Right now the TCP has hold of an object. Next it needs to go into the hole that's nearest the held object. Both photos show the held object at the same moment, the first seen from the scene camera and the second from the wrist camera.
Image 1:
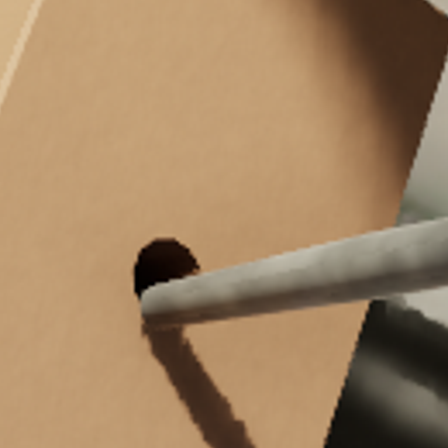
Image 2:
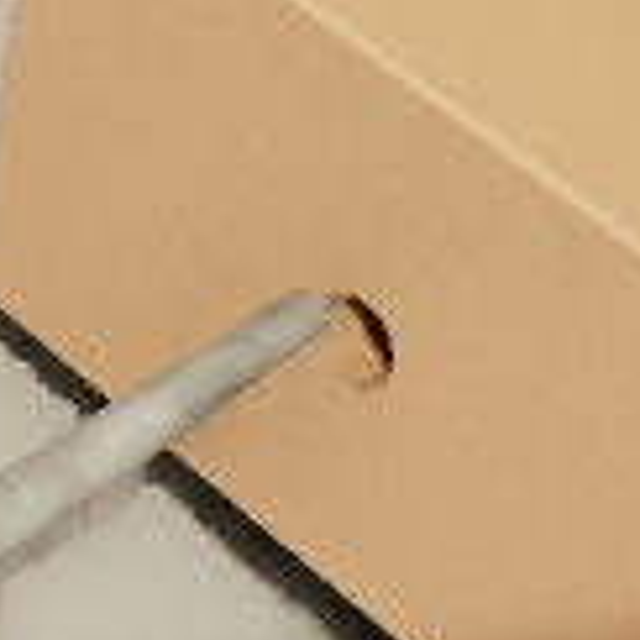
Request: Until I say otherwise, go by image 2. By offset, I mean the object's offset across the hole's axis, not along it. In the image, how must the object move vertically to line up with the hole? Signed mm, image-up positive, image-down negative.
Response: -2.7 mm
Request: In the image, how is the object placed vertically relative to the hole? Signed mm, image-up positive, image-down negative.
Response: +2.7 mm
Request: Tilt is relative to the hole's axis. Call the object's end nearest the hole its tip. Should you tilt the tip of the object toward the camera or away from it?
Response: away
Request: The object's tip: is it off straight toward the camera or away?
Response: Toward, by 2°.
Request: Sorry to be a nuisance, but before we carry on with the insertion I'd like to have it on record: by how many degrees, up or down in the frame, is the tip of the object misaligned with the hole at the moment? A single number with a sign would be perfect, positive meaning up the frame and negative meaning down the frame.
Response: +4°
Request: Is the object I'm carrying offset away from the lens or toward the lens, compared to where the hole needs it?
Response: It's offset away from the lens.
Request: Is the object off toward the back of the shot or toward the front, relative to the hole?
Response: Toward the back
